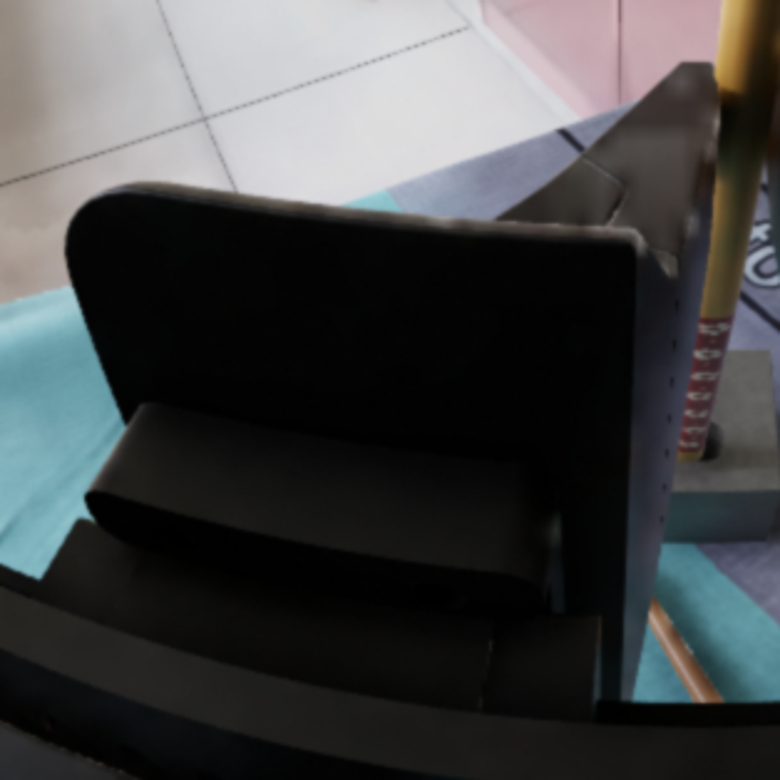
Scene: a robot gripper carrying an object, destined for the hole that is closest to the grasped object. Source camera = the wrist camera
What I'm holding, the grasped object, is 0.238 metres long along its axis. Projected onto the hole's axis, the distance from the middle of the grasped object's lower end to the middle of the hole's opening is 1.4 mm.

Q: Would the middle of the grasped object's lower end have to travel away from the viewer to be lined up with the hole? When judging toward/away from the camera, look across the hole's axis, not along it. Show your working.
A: Bottom at (686, 448), hole at (699, 440)
Gap along the axis ≈ 1.4 mm
Pushed straight in, it lands at (686, 450)
Its miss has a component of 11.7 px toward the viewer
Scale that way ≈ 3.54 px/mm
Offset = 11.7 / 3.54 = 3.3 mm
Answer: yes
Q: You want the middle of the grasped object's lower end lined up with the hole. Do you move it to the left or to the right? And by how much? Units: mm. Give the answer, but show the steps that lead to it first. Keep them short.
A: Bottom at (686, 448), hole at (699, 440)
Gap along the axis ≈ 1.4 mm
Pushed straight in, it lands at (686, 450)
Its miss has a component of 11.0 px to the left
Scale that way ≈ 4.3 px/mm
Offset = 11.0 / 4.3 = 2.6 mm
Answer: 2.6 mm right
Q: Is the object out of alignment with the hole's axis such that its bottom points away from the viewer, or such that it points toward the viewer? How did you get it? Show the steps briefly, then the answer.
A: If it were straight, the object would be seen about 29° from end-on
It's seen about 17° from end-on
Its upper end leans 29 - 17 = 12° toward the viewer, so its bottom points away from the viewer
Answer: away
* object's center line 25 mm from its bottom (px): (693, 415)
